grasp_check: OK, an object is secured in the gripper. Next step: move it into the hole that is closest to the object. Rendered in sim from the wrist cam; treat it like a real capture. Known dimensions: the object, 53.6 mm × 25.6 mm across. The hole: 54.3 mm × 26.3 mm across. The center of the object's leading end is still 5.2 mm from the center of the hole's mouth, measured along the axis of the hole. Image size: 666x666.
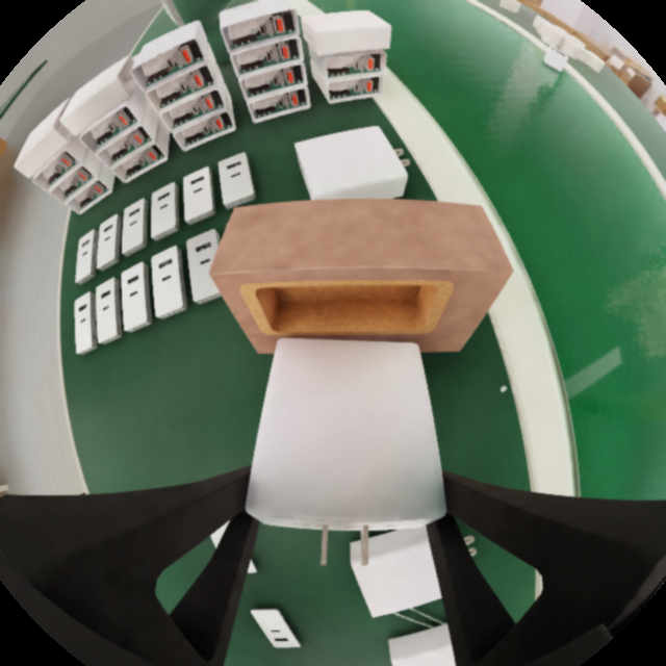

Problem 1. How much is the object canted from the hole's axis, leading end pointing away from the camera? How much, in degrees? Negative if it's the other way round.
16
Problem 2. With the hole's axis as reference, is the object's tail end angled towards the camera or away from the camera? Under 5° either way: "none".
towards
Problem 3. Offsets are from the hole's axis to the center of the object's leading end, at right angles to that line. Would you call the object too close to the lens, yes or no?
No
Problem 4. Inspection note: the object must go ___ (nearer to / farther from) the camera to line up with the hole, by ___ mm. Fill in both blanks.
Nearer to, 28.5 mm
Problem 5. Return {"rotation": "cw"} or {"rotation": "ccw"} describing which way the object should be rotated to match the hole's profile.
{"rotation": "ccw"}
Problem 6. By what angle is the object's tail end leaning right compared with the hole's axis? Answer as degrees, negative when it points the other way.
0
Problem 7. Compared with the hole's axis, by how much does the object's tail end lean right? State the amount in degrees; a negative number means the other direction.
0
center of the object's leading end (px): [347, 362]
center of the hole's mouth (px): [346, 311]
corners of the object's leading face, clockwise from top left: [276, 337], [420, 342], [406, 382], [283, 378]
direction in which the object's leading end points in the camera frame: [0.03, -0.70, 0.71]
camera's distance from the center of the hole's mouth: 9.1 cm
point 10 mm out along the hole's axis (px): [347, 339]
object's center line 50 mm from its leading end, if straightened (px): [346, 492]
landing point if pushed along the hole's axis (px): [347, 350]
